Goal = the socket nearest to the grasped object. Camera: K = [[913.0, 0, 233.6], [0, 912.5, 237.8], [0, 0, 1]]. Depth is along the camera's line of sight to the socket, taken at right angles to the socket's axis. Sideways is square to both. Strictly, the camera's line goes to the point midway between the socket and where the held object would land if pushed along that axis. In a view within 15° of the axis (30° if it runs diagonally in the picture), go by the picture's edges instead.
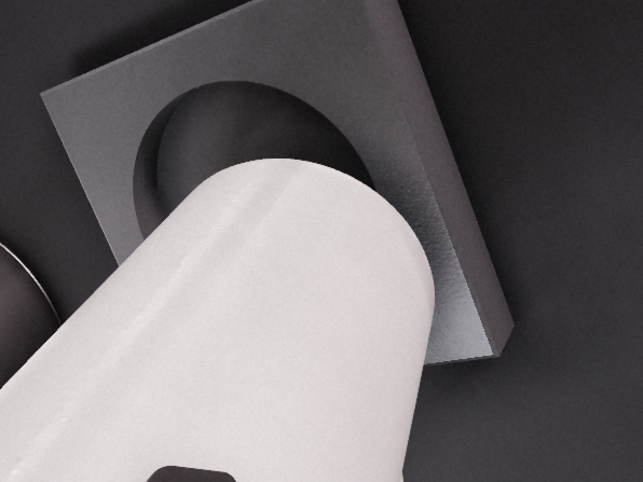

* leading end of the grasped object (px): (299, 275)
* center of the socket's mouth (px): (250, 218)
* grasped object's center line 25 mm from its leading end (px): (268, 334)
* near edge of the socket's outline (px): (340, 131)
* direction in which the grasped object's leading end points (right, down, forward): [0.35, -0.53, 0.78]
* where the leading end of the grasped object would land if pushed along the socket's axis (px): (312, 261)
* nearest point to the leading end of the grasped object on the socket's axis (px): (235, 230)
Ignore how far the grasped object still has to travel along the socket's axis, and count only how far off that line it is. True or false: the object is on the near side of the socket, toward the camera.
True
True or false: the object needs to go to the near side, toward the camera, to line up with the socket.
False
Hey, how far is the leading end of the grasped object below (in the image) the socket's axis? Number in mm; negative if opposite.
+19.9
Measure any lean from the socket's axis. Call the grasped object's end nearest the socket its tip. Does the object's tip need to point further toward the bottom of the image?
Yes
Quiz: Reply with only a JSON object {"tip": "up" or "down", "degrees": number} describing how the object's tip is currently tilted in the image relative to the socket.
{"tip": "up", "degrees": 11}
